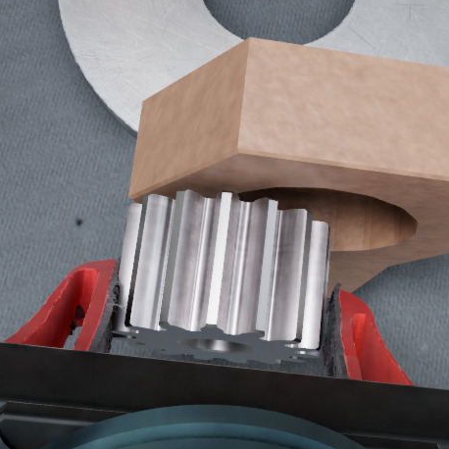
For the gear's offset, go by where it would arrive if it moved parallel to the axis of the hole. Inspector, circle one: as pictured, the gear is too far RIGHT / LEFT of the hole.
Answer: Left

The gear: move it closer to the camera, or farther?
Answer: Farther

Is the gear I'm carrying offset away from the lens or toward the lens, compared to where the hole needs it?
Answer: It's offset toward the lens.
